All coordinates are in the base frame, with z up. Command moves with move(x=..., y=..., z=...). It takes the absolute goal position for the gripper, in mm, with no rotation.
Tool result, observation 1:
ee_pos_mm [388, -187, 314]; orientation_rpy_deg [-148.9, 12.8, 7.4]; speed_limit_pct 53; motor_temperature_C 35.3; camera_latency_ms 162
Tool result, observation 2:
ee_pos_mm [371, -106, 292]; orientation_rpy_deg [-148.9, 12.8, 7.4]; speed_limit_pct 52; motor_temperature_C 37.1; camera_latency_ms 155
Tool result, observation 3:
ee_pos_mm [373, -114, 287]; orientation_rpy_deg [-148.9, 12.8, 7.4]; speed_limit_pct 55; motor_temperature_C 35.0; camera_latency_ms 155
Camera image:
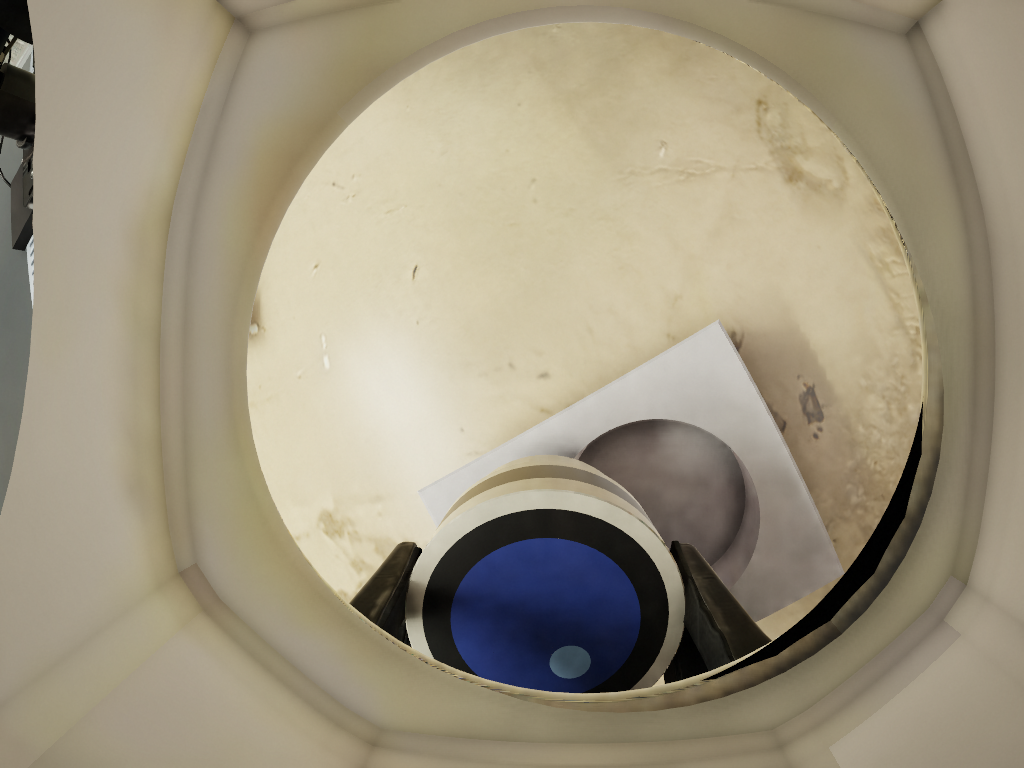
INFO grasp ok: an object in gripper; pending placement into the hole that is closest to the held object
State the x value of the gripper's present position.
373 mm

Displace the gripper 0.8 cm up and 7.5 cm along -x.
move(x=298, y=-114, z=295)
